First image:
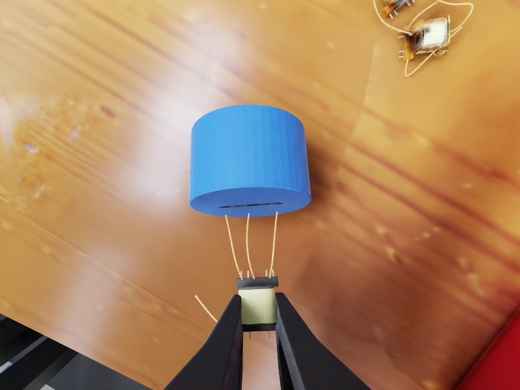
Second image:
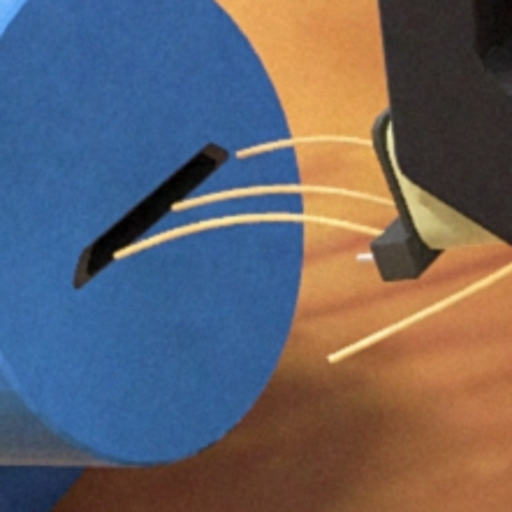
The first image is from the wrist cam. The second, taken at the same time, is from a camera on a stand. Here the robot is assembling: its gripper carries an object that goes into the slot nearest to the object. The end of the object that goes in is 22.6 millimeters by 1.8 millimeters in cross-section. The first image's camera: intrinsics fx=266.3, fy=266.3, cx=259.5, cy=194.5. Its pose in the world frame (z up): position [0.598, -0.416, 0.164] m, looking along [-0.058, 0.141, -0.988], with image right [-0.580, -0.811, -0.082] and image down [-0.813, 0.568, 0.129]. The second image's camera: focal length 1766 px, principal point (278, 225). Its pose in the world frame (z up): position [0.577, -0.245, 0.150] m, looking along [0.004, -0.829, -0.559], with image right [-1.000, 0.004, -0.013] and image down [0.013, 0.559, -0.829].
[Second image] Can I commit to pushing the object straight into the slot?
Yes. It's lined up and straight, so slide it straight in.

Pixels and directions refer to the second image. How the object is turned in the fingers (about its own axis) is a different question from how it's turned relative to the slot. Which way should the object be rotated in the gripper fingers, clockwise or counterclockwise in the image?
Clockwise

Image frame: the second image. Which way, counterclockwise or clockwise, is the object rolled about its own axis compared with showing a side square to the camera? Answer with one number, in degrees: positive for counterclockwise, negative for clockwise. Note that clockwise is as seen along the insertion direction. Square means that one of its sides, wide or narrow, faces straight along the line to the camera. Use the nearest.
22
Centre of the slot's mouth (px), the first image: (250, 205)
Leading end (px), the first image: (251, 213)
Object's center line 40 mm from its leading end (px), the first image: (255, 315)
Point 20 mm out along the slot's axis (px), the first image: (252, 252)
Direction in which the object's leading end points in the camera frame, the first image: [-0.05, -0.95, 0.30]
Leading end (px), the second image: (179, 202)
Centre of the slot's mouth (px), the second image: (152, 208)
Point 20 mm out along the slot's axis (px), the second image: (309, 192)
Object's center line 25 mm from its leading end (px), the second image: (383, 173)
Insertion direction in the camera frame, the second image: [-0.78, 0.07, 0.62]
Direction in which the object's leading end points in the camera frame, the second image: [-0.78, 0.10, 0.62]
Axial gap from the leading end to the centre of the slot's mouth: 3.6 mm
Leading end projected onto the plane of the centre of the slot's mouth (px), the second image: (152, 205)
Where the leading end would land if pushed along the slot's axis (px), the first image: (251, 205)
